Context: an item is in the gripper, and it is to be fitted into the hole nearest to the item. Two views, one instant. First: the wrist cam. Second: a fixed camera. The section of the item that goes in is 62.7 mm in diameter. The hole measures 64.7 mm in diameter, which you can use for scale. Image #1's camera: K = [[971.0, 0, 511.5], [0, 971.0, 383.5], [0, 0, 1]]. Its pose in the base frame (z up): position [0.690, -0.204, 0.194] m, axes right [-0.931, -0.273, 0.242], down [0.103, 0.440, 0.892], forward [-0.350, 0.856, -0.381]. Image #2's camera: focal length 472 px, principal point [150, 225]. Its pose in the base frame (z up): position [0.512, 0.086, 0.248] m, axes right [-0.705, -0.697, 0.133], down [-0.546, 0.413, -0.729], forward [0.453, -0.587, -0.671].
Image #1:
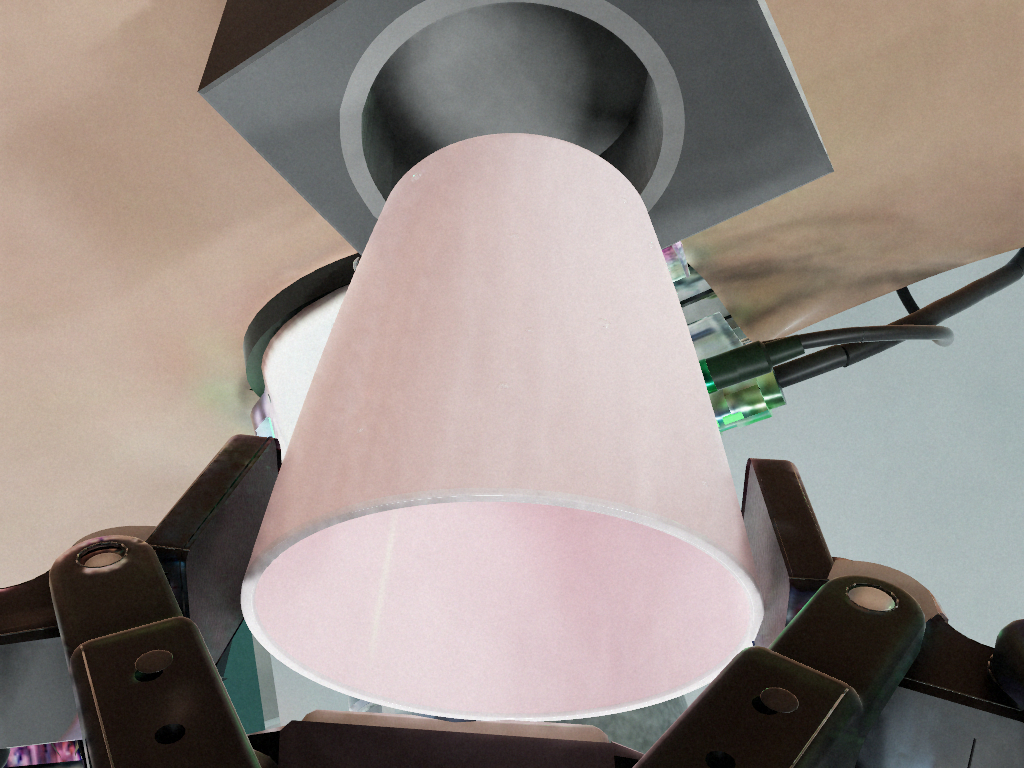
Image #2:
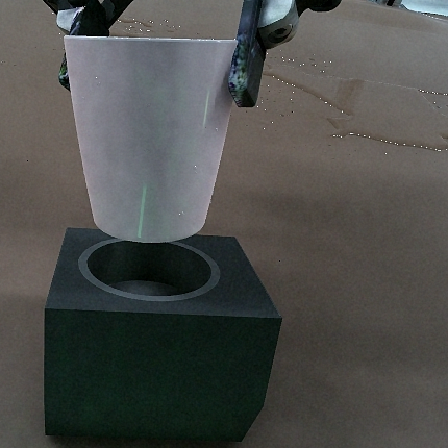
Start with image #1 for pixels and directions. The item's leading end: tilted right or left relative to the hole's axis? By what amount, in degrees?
right, 3 degrees

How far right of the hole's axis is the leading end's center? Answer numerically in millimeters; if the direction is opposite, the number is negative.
0

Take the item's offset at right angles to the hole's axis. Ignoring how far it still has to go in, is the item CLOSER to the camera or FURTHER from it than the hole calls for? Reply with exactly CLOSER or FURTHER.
FURTHER

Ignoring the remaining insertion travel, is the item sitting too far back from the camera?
Yes.

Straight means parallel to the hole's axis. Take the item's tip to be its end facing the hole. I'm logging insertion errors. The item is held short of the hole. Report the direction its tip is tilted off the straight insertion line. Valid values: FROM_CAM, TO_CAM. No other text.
TO_CAM

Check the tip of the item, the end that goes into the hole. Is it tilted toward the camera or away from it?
Toward the camera

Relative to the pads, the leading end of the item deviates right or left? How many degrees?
left, 2 degrees
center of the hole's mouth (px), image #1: [512, 145]
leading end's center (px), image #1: [515, 237]
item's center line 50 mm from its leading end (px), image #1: [508, 440]
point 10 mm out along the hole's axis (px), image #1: [513, 174]
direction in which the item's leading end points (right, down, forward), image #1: [0.03, -0.78, 0.62]
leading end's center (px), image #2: [149, 222]
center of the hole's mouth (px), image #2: [149, 264]
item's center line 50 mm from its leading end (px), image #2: [151, 119]
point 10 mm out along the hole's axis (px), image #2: [151, 247]
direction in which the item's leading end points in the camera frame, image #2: [-0.02, 0.93, 0.37]
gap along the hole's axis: 25 mm
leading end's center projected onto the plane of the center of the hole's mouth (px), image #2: [145, 267]
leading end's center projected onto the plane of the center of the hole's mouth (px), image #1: [512, 162]
